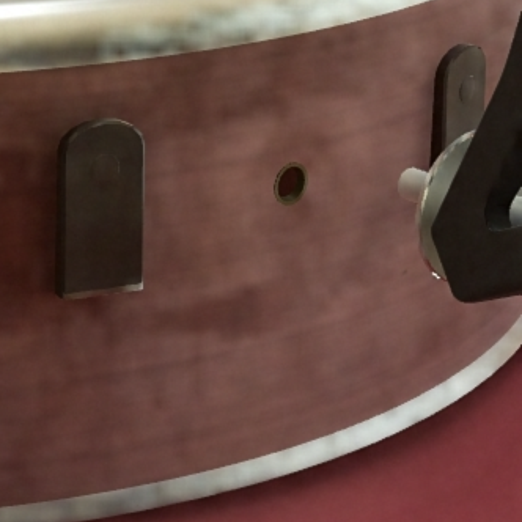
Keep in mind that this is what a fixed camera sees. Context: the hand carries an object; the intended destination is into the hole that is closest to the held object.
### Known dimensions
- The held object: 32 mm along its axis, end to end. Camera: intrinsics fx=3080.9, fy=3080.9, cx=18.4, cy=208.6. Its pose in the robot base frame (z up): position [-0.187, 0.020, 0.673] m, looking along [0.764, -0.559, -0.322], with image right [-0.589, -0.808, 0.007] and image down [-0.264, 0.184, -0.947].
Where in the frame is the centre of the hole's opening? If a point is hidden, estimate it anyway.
(291, 184)

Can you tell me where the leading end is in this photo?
(409, 183)

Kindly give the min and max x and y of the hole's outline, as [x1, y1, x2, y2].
[279, 167, 304, 201]

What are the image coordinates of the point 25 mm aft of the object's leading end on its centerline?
(514, 220)

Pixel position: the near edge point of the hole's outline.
(280, 180)

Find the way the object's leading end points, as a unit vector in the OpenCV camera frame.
[-0.60, -0.25, 0.76]

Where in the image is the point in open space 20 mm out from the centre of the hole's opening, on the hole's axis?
(369, 213)

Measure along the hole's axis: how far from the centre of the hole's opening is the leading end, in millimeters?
27.6 mm

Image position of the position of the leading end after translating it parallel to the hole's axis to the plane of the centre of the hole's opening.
(300, 143)

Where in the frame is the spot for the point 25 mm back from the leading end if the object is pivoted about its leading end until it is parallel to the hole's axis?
(514, 221)

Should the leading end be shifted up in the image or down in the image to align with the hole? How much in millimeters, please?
Down, 7.3 mm

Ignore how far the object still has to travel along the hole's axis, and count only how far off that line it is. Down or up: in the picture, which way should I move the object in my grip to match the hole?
down

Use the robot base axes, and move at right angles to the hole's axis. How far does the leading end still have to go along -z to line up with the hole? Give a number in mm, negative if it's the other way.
+7.3

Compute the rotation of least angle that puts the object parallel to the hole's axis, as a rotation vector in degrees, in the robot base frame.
[0, -1, 0]

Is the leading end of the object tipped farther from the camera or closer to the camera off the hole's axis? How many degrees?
Farther, 0.5°
